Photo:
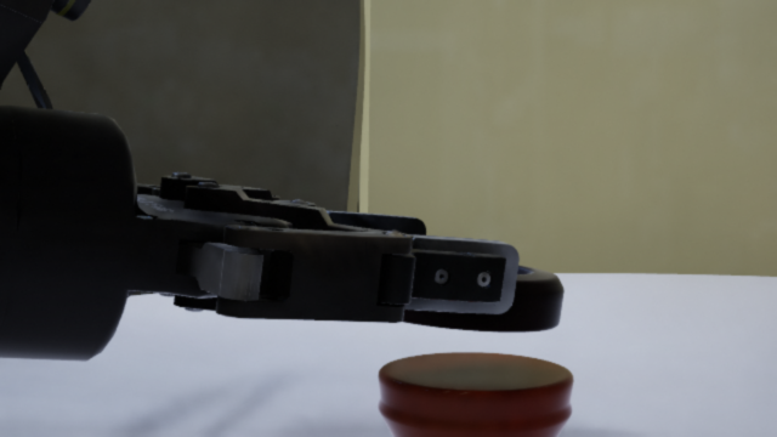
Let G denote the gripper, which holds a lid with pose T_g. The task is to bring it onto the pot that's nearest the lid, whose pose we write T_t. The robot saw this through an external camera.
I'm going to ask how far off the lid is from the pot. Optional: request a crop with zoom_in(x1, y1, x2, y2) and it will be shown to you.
zoom_in(260, 57, 640, 437)
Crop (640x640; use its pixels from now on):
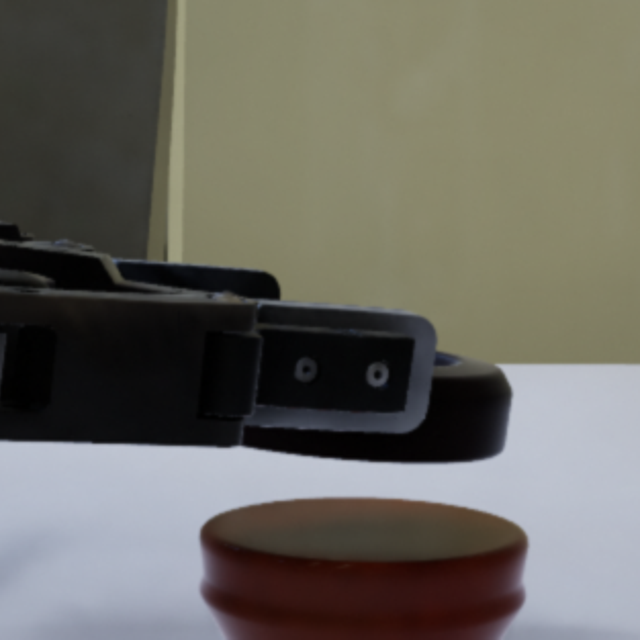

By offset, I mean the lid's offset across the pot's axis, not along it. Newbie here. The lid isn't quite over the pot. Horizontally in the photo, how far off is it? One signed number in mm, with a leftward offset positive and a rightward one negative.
+5.8 mm

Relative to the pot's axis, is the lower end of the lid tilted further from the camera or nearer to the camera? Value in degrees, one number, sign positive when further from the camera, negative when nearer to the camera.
-3

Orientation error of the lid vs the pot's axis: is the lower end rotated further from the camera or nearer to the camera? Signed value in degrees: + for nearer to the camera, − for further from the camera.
3
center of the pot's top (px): (364, 527)
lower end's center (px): (336, 437)
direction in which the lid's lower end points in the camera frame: [-0.09, 0.99, 0.08]
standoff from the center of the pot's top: 18.7 mm
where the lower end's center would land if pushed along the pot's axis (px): (334, 531)
